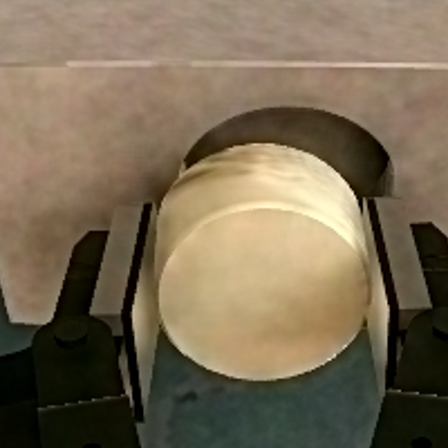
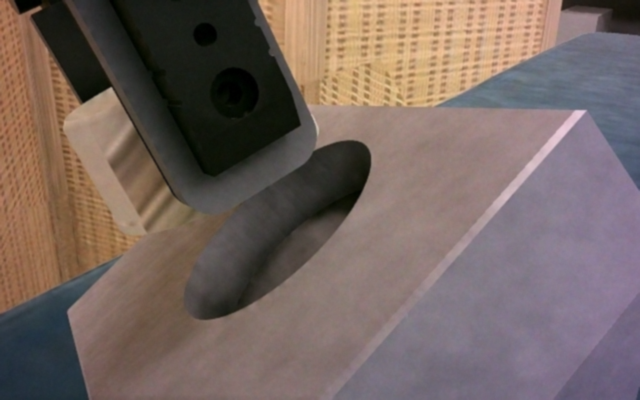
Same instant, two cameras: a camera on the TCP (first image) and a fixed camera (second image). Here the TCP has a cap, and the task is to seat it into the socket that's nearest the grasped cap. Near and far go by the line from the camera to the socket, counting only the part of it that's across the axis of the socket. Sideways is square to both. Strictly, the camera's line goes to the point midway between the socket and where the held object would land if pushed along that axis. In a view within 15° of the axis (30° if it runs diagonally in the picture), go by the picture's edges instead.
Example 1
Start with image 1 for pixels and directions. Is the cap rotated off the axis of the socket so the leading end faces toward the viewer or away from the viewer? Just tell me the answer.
away

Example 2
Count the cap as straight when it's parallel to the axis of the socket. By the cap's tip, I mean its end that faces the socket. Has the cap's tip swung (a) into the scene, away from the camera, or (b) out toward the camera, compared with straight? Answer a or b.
a

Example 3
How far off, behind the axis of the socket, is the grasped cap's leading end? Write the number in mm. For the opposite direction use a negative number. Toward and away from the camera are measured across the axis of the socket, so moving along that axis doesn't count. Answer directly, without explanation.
0.2

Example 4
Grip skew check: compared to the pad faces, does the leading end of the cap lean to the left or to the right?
left

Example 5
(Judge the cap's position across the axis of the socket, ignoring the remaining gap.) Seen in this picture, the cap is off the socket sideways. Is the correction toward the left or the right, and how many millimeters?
Toward the right, 5.2 mm

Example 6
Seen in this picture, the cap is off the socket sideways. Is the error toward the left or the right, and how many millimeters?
Toward the left, 5.2 mm

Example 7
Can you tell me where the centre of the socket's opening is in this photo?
(287, 190)

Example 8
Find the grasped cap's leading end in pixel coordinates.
(259, 236)

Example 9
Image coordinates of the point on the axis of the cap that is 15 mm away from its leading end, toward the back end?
(262, 282)

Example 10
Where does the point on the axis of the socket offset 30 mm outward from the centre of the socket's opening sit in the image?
(288, 311)

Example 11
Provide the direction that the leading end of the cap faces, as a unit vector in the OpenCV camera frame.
[-0.01, -0.48, 0.87]

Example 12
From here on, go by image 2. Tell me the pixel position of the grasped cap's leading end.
(218, 173)

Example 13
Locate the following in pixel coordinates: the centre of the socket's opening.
(273, 224)

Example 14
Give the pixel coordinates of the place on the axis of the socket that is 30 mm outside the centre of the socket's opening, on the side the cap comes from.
(152, 96)

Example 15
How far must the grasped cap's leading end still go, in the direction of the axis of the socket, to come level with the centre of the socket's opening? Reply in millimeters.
12.1 mm

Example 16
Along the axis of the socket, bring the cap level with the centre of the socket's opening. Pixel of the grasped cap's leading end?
(263, 220)

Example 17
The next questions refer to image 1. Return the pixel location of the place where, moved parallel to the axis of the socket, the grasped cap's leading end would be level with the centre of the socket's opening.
(260, 191)
